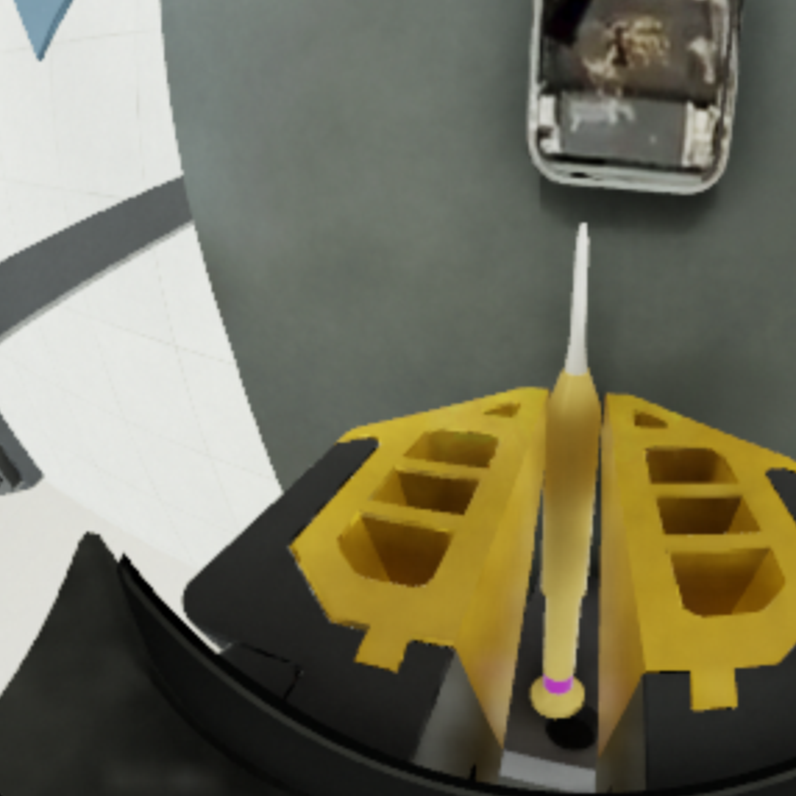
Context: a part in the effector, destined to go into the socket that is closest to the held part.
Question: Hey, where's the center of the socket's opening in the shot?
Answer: (573, 725)

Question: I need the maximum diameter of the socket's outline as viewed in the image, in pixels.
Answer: 58 px

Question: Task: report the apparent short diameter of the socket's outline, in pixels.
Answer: 48 px

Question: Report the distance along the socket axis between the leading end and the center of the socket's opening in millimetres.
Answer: Can't tell exactly at this size: probably 0 to 7 mm. A closer look would help.

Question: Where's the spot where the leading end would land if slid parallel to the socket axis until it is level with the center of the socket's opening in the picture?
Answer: (555, 703)

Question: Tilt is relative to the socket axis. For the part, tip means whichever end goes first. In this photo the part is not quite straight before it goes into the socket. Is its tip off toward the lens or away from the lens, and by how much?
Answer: Toward the lens, 9°

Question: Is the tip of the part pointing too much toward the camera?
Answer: Yes

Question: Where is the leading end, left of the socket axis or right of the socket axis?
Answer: left

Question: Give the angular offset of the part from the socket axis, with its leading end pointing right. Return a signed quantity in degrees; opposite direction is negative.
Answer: 7

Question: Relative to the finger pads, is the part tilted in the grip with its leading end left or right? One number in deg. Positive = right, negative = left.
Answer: 0

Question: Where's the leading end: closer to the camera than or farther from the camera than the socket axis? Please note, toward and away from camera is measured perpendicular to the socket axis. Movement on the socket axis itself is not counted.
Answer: farther

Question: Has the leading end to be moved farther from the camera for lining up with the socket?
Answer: no
